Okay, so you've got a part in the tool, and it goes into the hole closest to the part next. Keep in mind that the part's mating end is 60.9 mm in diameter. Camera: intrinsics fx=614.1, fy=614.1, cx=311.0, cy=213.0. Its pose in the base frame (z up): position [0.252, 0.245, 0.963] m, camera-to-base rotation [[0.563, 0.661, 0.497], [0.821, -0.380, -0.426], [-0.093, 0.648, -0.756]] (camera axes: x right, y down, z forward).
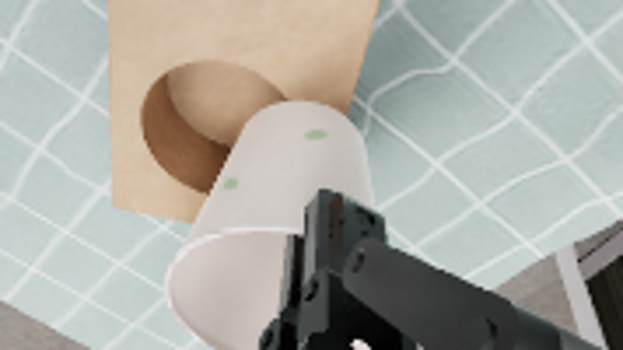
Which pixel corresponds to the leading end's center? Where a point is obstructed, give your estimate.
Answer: (302, 151)
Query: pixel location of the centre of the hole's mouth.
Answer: (221, 135)
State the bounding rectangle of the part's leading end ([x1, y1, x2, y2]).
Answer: [240, 98, 365, 196]
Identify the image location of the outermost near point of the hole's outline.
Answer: (236, 64)
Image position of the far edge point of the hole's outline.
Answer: (208, 195)
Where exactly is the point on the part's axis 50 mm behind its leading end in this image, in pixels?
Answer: (288, 242)
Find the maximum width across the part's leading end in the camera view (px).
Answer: 126 px
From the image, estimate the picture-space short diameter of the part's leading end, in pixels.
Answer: 97 px
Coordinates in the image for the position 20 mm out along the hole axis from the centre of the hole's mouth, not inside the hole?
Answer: (210, 164)
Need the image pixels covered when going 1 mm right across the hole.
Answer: 2.5
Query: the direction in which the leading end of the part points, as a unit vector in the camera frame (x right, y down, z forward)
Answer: [0.09, -0.71, 0.70]
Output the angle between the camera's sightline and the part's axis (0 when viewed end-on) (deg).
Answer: 40°
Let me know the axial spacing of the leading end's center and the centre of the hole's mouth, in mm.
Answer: 1.8 mm
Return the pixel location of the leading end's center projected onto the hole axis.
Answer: (220, 137)
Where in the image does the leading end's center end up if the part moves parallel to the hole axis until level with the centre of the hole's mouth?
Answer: (303, 148)
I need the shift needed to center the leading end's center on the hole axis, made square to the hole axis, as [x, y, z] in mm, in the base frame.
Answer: [-22.5, -25.1, 0.0]
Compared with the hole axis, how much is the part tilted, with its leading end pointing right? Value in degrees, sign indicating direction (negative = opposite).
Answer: -1
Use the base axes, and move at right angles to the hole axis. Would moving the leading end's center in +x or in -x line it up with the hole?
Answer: -x
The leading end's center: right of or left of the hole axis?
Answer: right
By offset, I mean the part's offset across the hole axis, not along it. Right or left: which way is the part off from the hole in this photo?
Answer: It's off to the right.
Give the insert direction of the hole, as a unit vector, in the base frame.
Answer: [0.00, 0.00, -1.00]
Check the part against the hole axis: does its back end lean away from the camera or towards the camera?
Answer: away
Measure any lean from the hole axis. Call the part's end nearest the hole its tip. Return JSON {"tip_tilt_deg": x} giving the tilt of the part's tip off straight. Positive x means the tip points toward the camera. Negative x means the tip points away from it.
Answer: {"tip_tilt_deg": 4}
